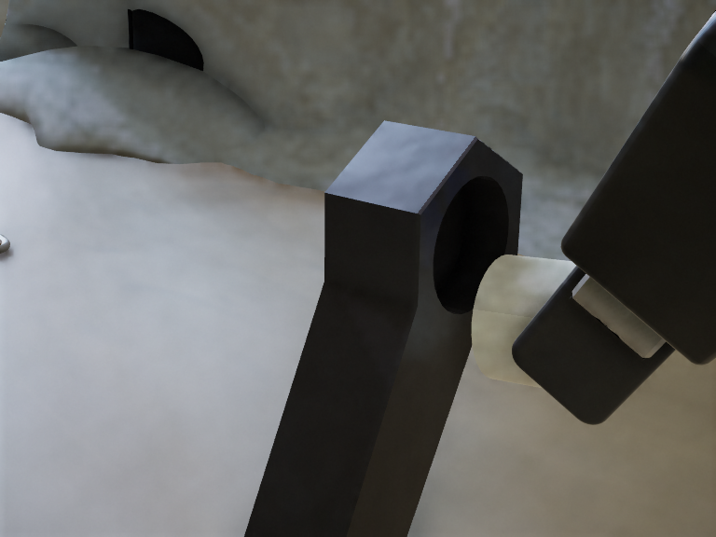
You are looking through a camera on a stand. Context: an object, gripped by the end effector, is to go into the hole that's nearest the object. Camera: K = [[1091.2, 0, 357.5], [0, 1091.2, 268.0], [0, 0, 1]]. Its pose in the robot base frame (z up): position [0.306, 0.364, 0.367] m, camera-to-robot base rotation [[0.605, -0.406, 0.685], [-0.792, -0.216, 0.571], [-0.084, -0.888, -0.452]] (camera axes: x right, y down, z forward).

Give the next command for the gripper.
Tilt the object's tail end 7° toward the bottom of the picture, pivoting on its leading end. Move the object 12.8 mm toward the top of the picture and 2.0 mm toward the viewer. Then guide it straight in.

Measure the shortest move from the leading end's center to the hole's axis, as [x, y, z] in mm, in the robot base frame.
[5.1, 0.0, 11.9]

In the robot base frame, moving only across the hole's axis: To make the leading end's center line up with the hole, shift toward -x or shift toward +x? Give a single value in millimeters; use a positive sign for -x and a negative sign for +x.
-5.1

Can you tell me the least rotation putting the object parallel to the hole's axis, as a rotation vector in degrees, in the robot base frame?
[6, 0, -4]

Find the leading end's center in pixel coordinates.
(502, 316)

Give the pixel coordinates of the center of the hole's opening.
(472, 245)

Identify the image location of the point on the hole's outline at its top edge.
(490, 177)

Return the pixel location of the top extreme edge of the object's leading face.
(511, 254)

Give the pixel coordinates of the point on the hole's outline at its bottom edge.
(454, 314)

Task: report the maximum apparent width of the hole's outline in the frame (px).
142 px

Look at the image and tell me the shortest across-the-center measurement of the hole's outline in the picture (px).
70 px

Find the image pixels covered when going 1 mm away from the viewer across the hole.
2.3

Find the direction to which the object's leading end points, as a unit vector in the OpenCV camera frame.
[-0.82, -0.10, 0.57]

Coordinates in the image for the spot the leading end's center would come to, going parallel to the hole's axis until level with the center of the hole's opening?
(461, 305)

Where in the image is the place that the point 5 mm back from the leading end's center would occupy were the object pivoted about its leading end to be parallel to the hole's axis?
(523, 322)

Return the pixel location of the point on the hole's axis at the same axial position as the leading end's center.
(513, 255)

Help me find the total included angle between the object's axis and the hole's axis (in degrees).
7°
